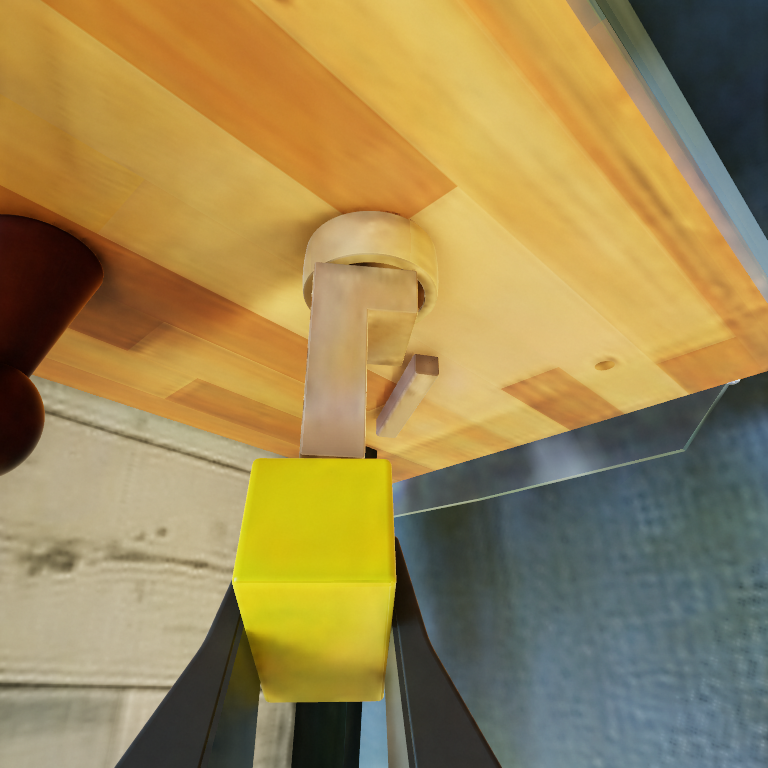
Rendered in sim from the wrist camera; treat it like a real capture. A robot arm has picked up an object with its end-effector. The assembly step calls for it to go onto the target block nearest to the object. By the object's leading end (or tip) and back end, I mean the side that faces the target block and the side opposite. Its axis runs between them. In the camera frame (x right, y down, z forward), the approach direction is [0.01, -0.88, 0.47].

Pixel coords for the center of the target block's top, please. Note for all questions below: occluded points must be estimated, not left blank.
(330, 477)

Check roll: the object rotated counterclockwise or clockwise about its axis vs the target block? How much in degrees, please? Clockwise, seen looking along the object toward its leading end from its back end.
counterclockwise, 4 degrees

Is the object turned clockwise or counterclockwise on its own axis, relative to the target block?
counterclockwise

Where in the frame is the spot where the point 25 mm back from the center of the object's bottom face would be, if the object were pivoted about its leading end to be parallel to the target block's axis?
(320, 646)

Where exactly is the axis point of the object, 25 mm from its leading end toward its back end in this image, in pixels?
(320, 637)

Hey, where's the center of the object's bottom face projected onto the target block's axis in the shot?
(327, 534)

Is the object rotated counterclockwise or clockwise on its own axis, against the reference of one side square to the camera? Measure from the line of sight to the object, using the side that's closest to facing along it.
counterclockwise

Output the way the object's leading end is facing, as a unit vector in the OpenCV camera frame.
[-0.02, -0.69, 0.72]

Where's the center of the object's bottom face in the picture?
(326, 534)

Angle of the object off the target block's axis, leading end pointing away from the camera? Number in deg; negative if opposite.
+19

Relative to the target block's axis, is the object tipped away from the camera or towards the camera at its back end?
towards

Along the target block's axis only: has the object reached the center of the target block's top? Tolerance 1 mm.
no

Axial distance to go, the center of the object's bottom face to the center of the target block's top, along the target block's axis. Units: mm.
14 mm

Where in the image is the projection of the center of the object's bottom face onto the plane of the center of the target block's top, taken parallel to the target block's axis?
(329, 477)

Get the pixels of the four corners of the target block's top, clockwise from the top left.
(299, 455), (366, 458), (356, 496), (300, 494)
